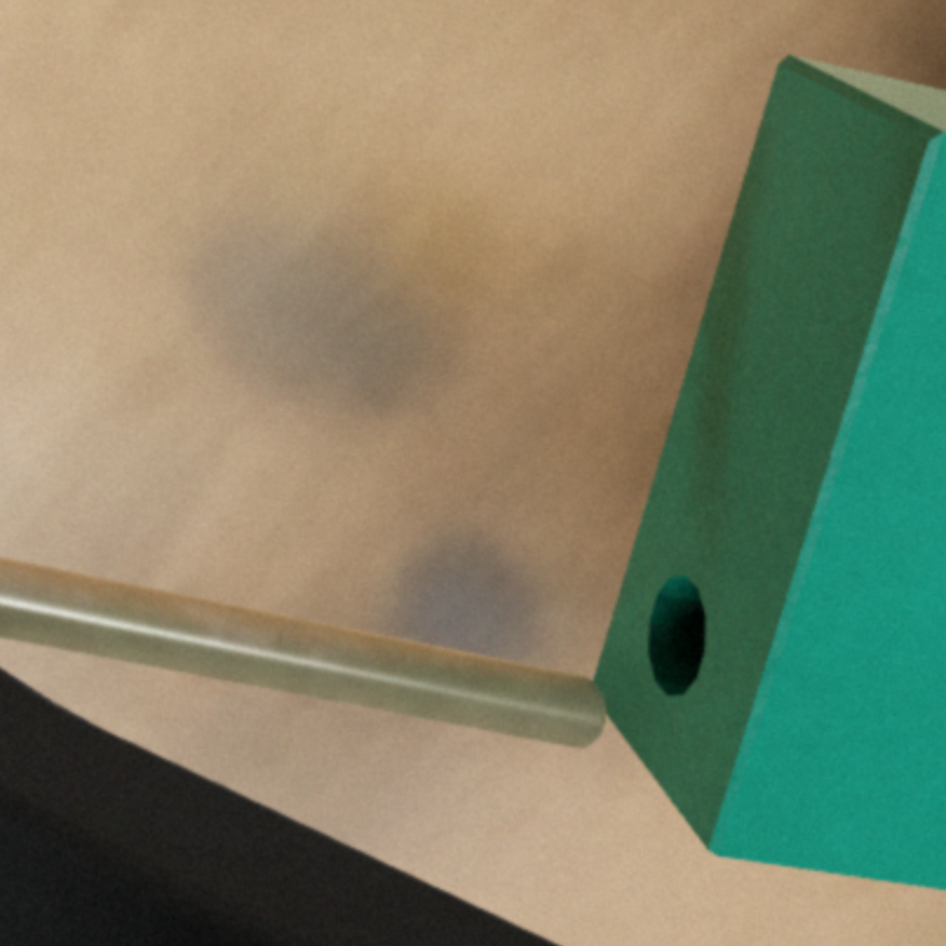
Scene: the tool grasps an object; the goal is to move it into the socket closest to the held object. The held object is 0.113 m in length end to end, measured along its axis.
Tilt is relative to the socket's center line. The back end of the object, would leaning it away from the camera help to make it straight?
Yes
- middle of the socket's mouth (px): [676, 635]
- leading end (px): [589, 713]
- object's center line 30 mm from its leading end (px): [129, 623]

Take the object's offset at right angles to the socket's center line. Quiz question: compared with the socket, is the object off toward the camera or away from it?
Toward it
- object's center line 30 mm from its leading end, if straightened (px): [95, 634]
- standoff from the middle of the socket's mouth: 6.3 mm

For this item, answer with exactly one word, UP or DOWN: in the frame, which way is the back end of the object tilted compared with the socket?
UP

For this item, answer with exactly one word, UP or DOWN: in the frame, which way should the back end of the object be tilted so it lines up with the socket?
DOWN
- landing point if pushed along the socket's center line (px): [686, 729]
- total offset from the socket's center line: 5.7 mm
